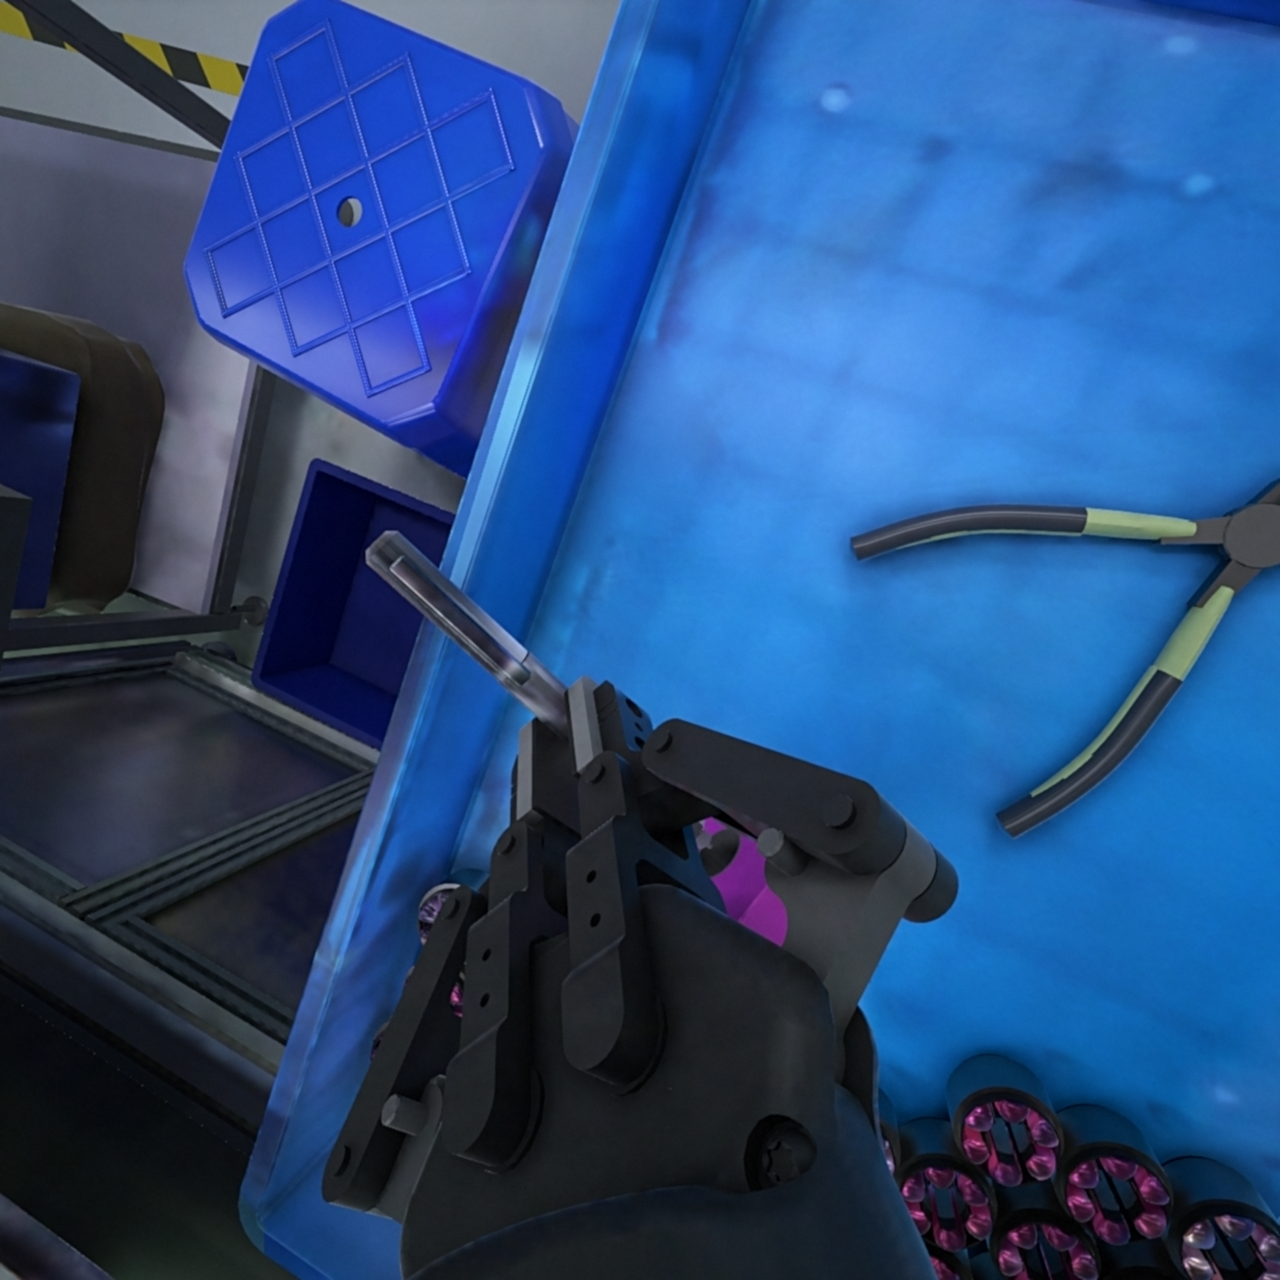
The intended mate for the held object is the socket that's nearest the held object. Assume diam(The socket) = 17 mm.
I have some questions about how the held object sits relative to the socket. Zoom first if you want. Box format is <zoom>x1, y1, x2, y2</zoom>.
<zoom>670, 800, 770, 900</zoom>
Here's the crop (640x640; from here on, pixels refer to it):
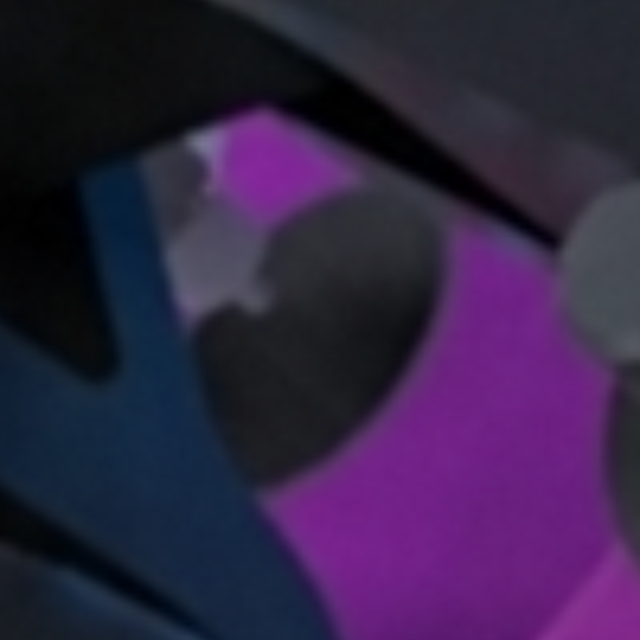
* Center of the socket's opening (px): (303, 337)
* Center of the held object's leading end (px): (268, 305)
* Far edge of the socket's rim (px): (233, 271)
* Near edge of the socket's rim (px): (380, 408)
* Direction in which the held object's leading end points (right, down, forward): [0.68, 0.67, 0.30]
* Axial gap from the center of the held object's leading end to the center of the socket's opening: 4 mm
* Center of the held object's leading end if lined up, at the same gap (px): (252, 289)
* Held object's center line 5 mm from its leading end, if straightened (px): (200, 241)
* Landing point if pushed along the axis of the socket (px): (320, 353)
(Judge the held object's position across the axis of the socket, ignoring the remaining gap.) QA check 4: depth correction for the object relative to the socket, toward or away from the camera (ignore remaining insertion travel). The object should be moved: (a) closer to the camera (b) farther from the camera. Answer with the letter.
b
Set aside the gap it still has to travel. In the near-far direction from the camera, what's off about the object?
It's too near the camera.
